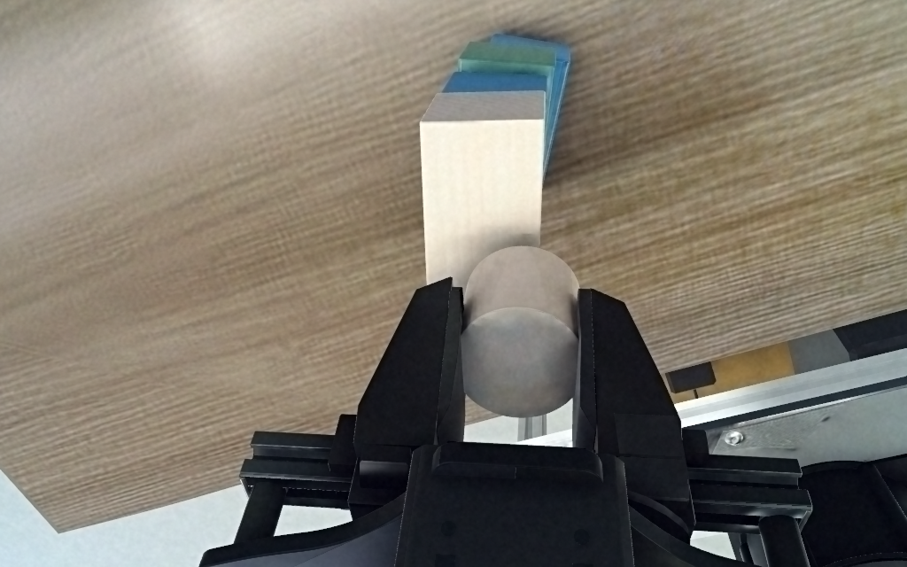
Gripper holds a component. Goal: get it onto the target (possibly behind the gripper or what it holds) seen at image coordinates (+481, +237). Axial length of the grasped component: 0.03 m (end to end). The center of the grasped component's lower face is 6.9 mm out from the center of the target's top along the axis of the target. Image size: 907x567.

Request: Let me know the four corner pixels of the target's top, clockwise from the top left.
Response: (418,118), (545,119), (536,340), (427,336)
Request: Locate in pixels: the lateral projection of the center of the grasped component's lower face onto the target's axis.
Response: (479,249)
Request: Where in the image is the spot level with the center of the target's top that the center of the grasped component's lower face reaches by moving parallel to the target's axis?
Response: (523,283)
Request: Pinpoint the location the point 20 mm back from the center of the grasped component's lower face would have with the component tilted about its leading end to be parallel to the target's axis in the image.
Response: (520,340)
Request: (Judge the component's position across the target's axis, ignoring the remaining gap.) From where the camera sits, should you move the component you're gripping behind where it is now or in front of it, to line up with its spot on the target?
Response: In front
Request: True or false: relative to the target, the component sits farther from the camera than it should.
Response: True
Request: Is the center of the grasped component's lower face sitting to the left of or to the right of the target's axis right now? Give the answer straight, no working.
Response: right
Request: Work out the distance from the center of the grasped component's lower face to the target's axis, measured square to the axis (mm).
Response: 17 mm
